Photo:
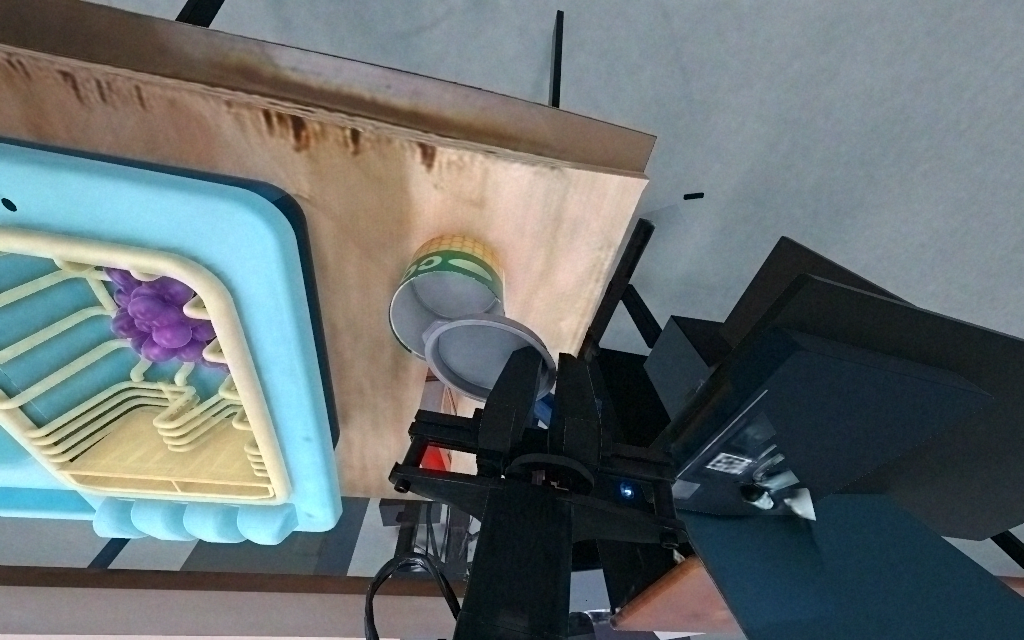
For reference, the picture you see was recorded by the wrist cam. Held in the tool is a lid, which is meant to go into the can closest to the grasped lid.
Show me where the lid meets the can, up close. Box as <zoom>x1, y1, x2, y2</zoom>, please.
<zoom>310, 160, 630, 480</zoom>
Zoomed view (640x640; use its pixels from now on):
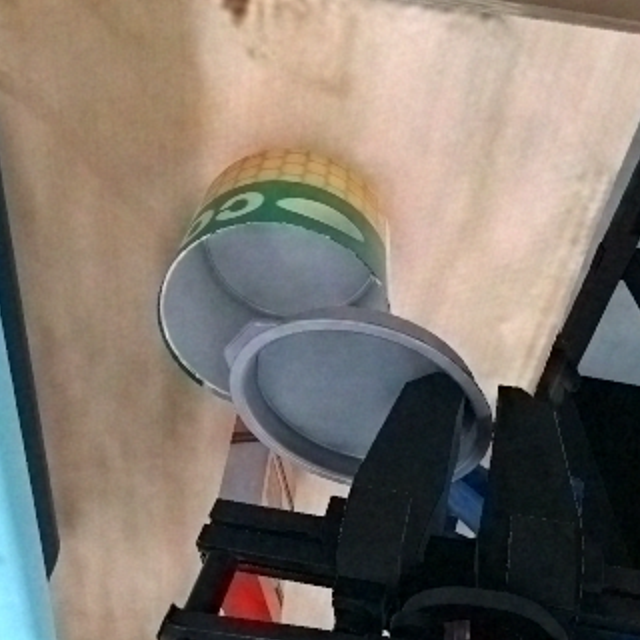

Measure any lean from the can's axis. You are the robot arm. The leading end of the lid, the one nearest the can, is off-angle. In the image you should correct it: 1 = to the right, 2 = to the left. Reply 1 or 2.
2

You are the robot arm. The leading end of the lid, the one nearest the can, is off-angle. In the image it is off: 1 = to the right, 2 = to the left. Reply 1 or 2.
1

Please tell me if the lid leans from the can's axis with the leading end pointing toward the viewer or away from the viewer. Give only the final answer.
toward
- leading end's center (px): (367, 389)
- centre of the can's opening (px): (277, 323)
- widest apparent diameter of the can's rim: 226 px
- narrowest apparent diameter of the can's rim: 180 px
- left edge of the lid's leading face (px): (255, 360)
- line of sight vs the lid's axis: 53 deg
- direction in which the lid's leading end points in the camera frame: [0.19, -0.70, 0.69]
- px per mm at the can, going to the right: 3.6
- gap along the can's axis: 0.0291 m
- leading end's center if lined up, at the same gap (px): (263, 391)
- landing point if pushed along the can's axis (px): (368, 321)
